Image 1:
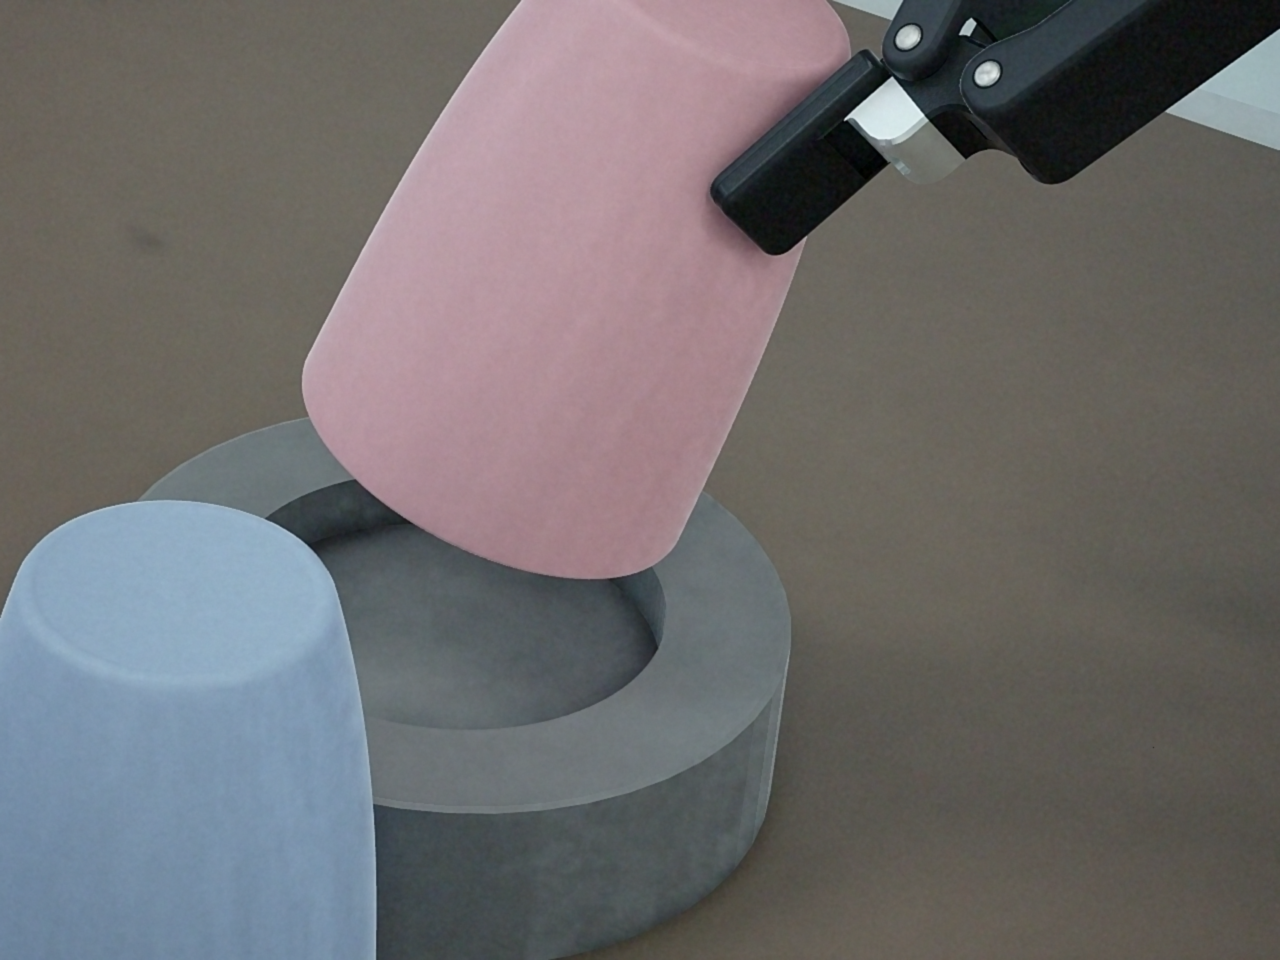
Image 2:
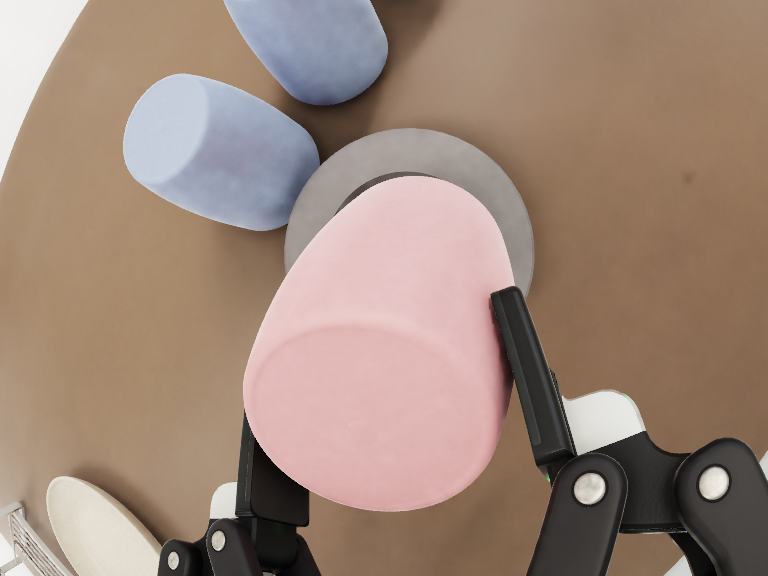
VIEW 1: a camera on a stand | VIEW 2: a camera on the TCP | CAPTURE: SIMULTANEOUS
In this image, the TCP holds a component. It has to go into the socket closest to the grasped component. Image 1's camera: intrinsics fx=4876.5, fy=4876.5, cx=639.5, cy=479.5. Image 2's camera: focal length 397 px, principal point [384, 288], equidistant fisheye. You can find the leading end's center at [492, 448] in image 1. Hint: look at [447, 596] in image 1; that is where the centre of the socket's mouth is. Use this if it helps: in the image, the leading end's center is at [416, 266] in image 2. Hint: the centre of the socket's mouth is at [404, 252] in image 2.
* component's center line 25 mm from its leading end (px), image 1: [544, 343]
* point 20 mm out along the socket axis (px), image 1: [455, 509]
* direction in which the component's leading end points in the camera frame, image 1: [-0.40, 0.78, 0.49]
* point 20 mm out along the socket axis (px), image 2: [398, 251]
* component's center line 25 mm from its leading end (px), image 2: [409, 287]
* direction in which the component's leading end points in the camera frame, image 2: [0.17, -0.36, 0.92]
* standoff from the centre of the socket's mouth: 28.0 mm
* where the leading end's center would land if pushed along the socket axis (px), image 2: [421, 266]
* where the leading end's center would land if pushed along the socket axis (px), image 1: [481, 569]

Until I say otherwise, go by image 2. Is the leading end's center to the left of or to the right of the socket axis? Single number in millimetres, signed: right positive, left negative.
9.0

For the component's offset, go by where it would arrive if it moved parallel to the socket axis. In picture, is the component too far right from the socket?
Yes

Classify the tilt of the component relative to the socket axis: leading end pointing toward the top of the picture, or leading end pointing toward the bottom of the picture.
up

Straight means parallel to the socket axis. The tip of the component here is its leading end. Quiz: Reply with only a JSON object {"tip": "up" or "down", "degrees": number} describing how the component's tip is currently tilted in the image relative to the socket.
{"tip": "up", "degrees": 18}

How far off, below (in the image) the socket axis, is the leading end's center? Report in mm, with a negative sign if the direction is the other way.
7.1

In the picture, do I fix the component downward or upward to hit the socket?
Fix it upward in the picture.

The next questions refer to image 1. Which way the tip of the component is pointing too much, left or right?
It points too much to the left.

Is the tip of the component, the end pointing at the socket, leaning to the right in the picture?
No
